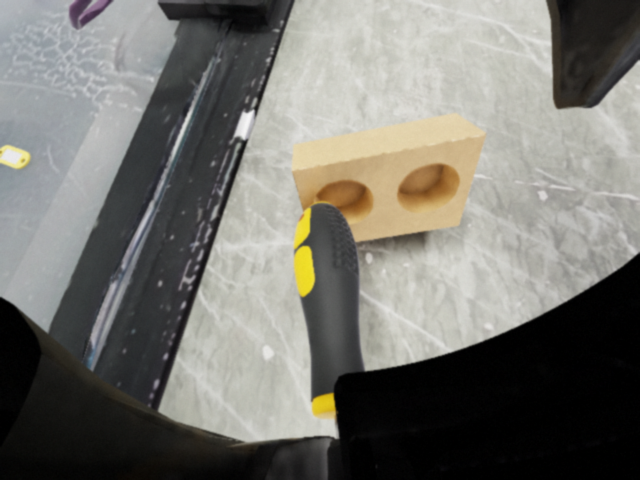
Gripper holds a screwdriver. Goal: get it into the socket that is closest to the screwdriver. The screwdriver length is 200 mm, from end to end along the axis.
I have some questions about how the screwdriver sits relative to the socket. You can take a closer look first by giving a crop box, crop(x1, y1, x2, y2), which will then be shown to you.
crop(200, 110, 490, 400)
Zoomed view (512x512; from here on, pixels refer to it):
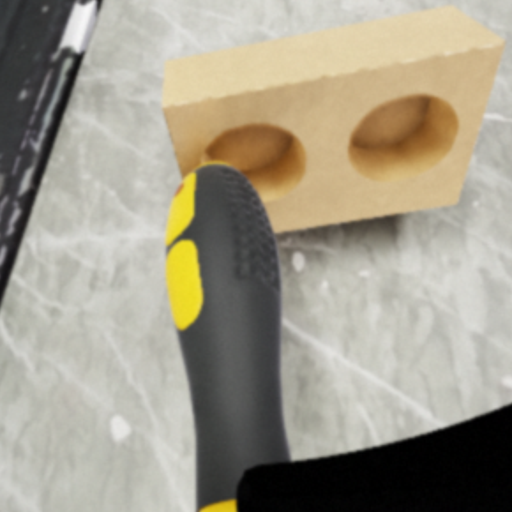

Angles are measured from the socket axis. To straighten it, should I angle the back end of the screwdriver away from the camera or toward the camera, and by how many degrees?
Toward the camera, 2 degrees

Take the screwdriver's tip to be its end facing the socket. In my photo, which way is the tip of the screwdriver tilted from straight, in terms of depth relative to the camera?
Toward the camera
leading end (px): (213, 179)
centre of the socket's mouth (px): (254, 166)
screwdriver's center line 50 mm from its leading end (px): (226, 299)
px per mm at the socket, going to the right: 2.9
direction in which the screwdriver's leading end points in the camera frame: [-0.06, -0.71, 0.70]
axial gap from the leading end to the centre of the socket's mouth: 3 mm
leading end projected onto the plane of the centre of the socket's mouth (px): (213, 174)
